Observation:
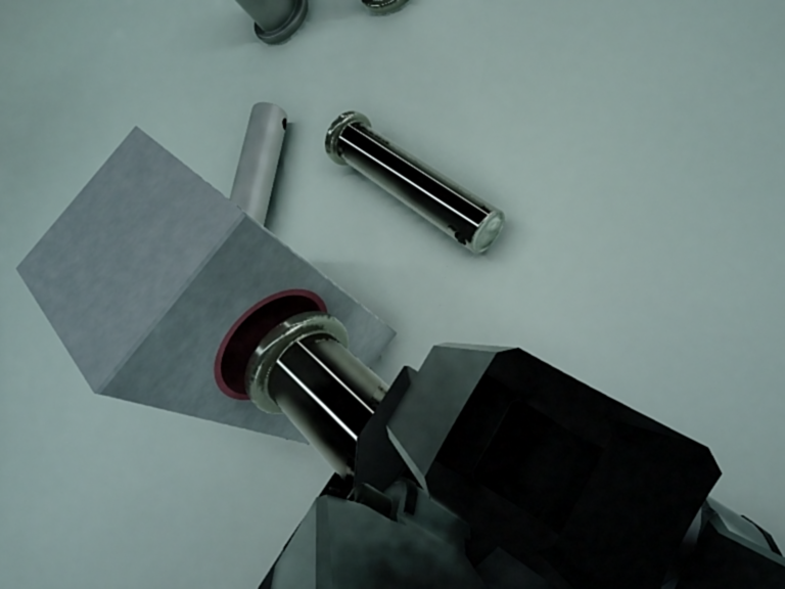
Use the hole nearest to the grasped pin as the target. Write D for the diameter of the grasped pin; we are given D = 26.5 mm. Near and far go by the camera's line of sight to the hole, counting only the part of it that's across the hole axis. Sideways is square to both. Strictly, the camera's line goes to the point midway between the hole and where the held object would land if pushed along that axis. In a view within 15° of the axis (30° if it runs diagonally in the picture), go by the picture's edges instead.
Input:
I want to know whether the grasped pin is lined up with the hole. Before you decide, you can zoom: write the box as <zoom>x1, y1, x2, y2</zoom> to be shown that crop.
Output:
<zoom>140, 220, 380, 460</zoom>
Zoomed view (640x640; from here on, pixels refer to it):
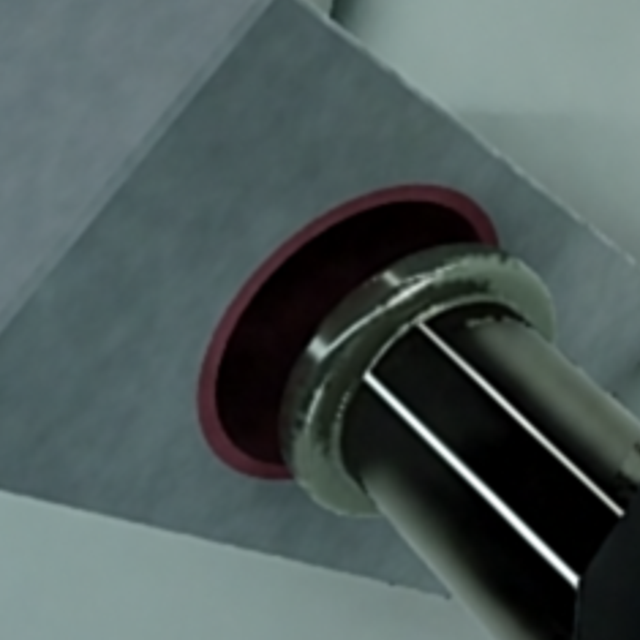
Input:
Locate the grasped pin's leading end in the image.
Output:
(411, 368)
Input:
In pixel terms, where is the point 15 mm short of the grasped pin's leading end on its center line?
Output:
(512, 471)
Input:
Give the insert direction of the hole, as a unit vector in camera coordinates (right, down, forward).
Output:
[-0.68, -0.51, 0.53]
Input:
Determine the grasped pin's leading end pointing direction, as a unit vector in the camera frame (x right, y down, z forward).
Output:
[-0.66, -0.49, 0.58]
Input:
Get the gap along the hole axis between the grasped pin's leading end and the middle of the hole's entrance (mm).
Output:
3.3 mm
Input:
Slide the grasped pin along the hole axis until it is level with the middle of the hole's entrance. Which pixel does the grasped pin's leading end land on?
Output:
(389, 347)
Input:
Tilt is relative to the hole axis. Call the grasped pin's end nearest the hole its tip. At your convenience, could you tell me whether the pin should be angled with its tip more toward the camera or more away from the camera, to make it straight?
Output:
Toward
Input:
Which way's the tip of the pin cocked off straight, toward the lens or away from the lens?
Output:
Away
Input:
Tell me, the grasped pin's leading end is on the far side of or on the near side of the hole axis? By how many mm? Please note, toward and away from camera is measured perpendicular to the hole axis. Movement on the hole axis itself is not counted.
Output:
Far side, 4.1 mm
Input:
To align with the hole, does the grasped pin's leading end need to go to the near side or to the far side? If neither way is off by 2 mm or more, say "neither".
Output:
Near side
